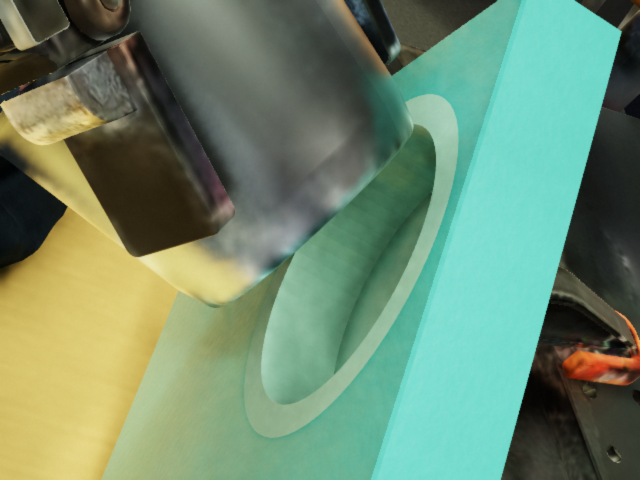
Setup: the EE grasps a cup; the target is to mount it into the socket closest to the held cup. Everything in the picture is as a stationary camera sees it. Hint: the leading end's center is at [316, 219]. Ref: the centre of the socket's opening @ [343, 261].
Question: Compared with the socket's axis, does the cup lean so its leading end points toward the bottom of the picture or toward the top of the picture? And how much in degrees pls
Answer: Down, 19°
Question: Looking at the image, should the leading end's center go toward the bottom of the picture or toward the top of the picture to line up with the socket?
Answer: Down
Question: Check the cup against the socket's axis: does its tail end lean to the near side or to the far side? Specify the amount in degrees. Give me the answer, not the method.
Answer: Far side, 13°
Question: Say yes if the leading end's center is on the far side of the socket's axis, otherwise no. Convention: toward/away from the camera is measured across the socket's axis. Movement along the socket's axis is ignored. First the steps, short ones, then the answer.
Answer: Leading end at [316, 219], socket at [343, 261]
Gap along the axis ≈ 11.6 mm
Pushed straight in, it lands at [361, 244]
Its miss has a component of 8.3 px to the near side
Scale that way ≈ 1.58 px/mm
Offset = 8.3 / 1.58 = 5.3 mm
Answer: No
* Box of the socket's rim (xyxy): [261, 124, 436, 404]
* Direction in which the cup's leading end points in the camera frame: [0.67, 0.73, 0.09]
